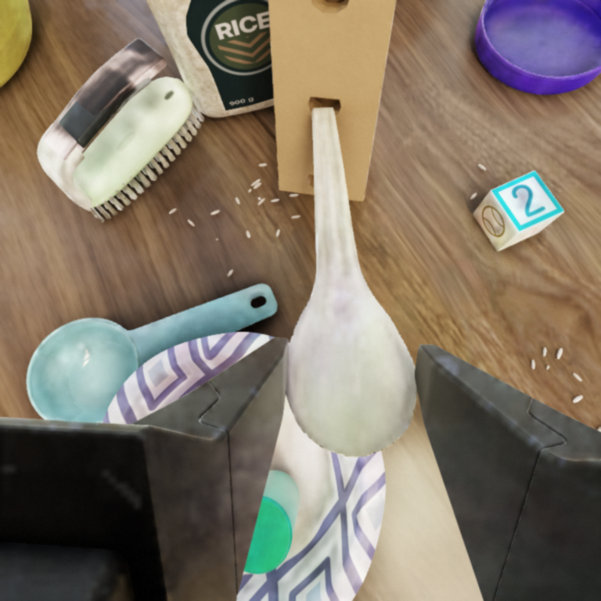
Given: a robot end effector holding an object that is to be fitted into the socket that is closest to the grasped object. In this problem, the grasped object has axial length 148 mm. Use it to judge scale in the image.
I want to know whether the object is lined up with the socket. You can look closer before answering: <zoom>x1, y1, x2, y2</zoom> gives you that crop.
<zoom>250, 80, 360, 190</zoom>
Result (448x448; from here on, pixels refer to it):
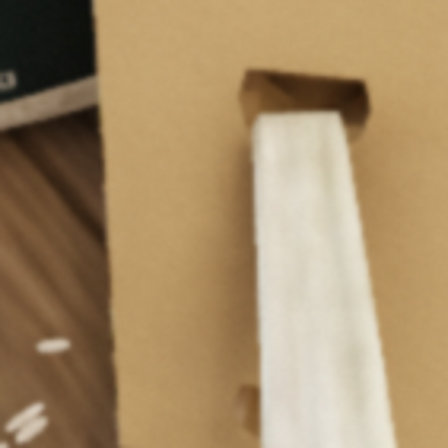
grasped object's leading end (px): (297, 126)
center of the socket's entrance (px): (303, 114)
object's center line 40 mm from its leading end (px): (322, 371)
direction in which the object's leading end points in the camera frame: [-0.03, -0.85, 0.52]
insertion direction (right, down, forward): [0.21, -0.79, 0.58]
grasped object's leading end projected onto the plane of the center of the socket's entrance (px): (302, 113)

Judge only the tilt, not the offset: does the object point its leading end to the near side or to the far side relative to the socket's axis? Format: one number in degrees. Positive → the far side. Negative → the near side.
-1

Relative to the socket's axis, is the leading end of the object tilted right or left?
left

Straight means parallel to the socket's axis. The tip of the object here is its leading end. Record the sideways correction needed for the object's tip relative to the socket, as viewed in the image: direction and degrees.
Right, 15°
